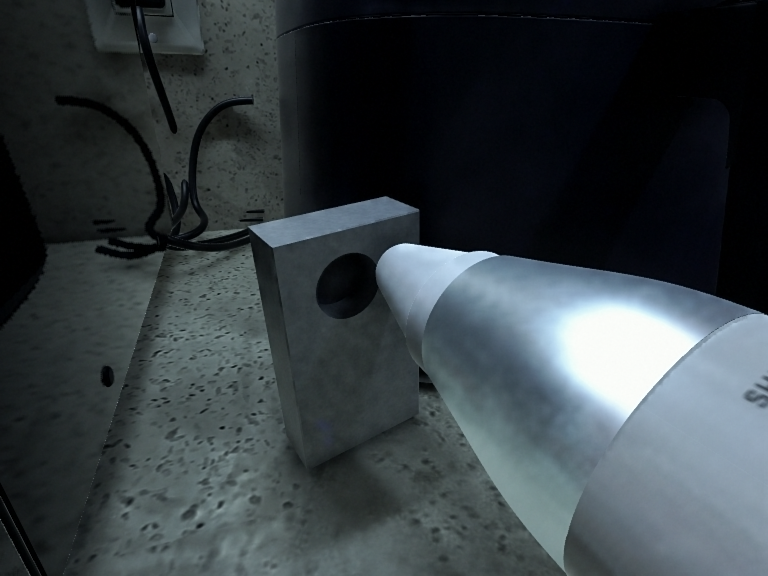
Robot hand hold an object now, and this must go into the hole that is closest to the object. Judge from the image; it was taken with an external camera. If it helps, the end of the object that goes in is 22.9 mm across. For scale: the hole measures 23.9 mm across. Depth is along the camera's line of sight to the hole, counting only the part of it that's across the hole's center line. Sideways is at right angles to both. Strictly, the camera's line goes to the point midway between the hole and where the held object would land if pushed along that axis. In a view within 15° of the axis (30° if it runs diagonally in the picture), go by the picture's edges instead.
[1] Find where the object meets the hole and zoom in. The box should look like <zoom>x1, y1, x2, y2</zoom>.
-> <zoom>280, 130, 700, 550</zoom>
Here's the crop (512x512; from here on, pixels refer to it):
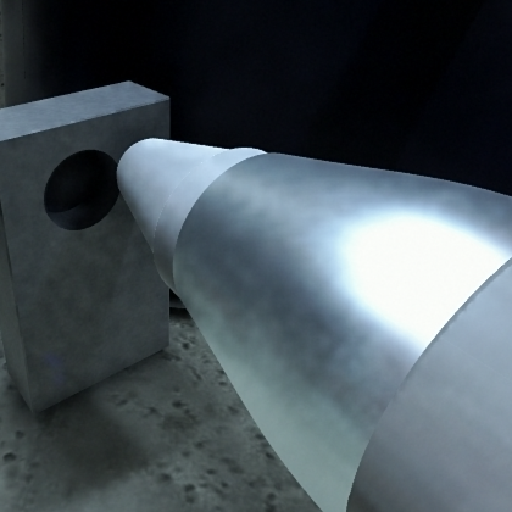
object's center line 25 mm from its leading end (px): (194, 203)

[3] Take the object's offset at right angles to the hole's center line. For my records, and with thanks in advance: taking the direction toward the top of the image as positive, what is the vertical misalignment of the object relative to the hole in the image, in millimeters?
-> +14 mm

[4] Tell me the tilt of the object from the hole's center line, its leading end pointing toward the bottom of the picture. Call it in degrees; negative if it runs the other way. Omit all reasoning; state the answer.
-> -2

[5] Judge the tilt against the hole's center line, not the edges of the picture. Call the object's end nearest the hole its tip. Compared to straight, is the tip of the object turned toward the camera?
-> No

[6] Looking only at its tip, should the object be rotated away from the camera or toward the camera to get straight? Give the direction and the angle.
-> Toward the camera, 3°

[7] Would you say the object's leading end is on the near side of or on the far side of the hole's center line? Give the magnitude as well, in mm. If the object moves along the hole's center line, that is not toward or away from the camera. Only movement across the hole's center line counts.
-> 7 mm to the far side

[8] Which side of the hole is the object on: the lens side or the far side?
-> the far side
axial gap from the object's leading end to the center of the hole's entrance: 6 mm
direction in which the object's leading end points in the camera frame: [-0.48, -0.38, 0.79]
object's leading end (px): (141, 167)
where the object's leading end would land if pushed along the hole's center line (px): (129, 160)
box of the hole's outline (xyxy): [43, 149, 121, 230]
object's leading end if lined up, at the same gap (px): (94, 199)
